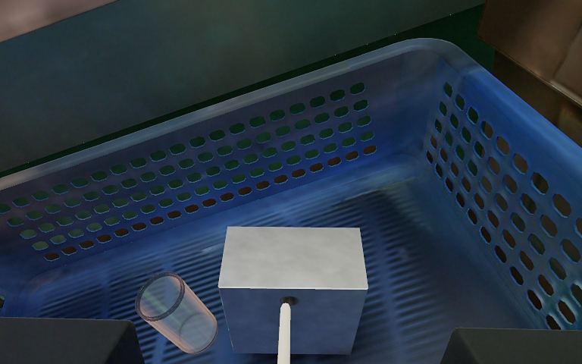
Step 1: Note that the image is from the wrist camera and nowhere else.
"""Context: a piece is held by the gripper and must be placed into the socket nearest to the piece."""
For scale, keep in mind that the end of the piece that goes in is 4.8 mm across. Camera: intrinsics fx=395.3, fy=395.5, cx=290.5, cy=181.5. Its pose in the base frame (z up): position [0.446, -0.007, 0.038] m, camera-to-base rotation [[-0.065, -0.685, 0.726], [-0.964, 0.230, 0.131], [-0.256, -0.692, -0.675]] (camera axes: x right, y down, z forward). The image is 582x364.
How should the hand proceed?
Swing the piece's rear end 6.4° away from the camera, pivoting on its leading end. Move the piece 2 mm right and 5 mm away from the camera. Then push it straight in.
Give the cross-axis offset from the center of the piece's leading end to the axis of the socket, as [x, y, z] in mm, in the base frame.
[0.0, -0.4, -5.6]
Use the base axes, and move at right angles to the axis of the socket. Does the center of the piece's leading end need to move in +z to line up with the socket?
no
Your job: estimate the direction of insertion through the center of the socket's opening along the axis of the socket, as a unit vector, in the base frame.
[1.00, -0.08, 0.00]
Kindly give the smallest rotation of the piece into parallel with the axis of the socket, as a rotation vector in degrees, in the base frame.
[0, -6, -1]
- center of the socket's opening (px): (289, 301)
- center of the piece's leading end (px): (285, 305)
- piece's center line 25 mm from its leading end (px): (283, 357)
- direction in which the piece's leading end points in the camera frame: [0.02, -0.62, 0.79]
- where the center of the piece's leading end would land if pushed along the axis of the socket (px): (285, 295)
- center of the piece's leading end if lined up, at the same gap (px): (289, 310)
